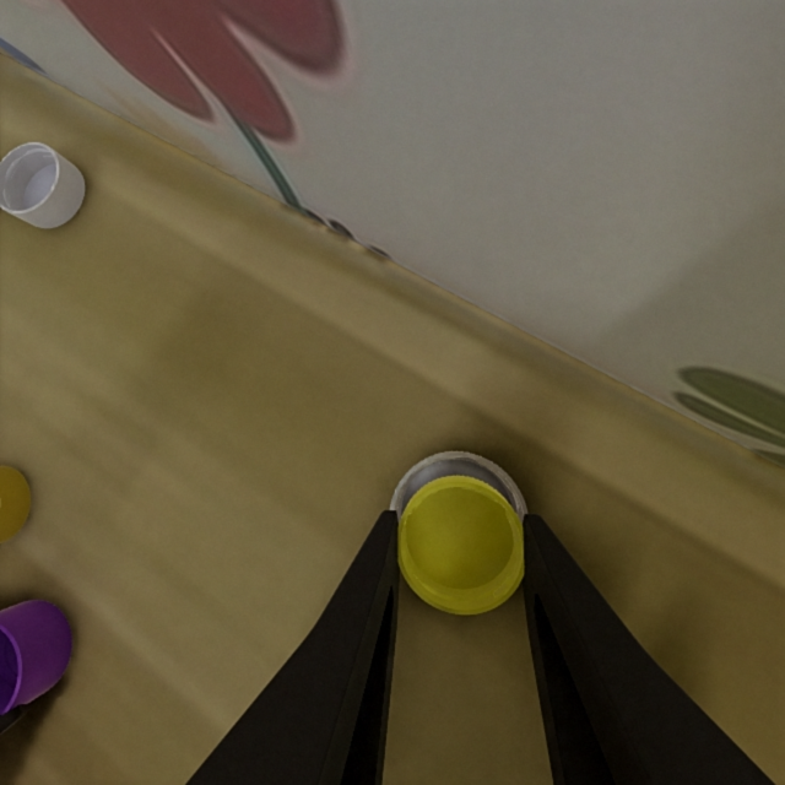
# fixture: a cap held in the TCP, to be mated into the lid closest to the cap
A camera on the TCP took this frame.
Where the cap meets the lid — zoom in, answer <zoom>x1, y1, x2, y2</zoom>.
<zoom>350, 420, 590, 660</zoom>
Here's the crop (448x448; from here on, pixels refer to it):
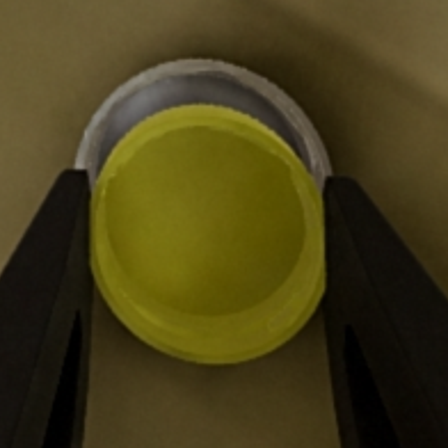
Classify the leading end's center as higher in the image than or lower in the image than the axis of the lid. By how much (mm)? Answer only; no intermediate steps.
Lower, 0.3 mm
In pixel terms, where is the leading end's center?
x=202, y=211
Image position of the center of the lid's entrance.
x=200, y=191
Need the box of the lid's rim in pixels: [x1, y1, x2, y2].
[79, 67, 327, 320]
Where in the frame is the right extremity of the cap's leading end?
x=314, y=214
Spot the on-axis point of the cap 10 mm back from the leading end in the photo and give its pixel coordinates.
x=205, y=236
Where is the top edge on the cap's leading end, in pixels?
x=200, y=102
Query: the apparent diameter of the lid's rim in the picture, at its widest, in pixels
257 px
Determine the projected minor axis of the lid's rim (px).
242 px
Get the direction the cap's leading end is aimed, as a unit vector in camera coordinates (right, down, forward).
[0.14, 0.06, 0.99]
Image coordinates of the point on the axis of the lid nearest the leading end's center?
x=203, y=209
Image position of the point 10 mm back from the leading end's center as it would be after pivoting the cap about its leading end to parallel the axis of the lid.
x=205, y=231
